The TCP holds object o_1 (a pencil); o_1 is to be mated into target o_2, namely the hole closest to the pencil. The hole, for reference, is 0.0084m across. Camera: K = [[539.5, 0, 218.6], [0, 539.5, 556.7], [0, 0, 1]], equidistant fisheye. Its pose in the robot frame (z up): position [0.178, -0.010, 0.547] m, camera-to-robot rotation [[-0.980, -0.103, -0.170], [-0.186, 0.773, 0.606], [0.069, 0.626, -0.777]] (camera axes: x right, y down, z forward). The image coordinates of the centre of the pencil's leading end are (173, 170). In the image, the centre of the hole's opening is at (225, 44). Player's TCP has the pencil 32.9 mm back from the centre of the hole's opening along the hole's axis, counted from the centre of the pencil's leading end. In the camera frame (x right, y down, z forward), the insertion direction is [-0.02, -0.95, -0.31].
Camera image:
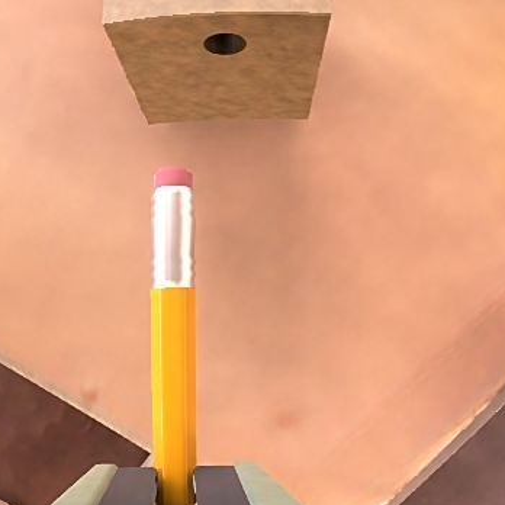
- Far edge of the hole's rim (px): (224, 54)
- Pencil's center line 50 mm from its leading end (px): (175, 443)
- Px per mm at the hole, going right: 5.2
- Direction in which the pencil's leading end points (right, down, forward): [0.00, -0.91, -0.41]
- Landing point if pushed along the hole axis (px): (173, 29)
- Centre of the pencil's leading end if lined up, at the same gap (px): (228, 180)
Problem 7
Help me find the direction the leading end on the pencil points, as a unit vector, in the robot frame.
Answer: [0.16, -0.96, -0.25]
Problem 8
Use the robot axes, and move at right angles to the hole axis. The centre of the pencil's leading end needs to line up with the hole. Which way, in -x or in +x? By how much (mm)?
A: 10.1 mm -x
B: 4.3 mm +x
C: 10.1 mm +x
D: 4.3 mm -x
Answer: A
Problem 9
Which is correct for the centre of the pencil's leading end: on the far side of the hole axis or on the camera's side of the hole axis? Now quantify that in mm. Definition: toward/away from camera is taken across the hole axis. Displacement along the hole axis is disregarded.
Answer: Camera's side, 6.0 mm
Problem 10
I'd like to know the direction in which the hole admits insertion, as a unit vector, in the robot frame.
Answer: [0.17, -0.92, -0.35]
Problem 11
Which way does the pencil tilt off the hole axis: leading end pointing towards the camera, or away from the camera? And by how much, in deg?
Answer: Towards, 6 degrees
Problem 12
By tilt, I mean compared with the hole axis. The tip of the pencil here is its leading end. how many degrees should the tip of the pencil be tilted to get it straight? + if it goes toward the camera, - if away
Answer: -6°
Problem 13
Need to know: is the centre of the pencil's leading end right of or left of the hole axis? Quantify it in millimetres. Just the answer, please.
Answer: Left, 9.7 mm
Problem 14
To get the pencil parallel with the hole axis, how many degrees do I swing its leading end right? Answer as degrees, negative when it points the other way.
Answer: -1
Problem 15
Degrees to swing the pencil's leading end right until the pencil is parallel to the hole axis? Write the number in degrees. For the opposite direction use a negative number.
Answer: -1
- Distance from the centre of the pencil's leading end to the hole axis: 11.4 mm
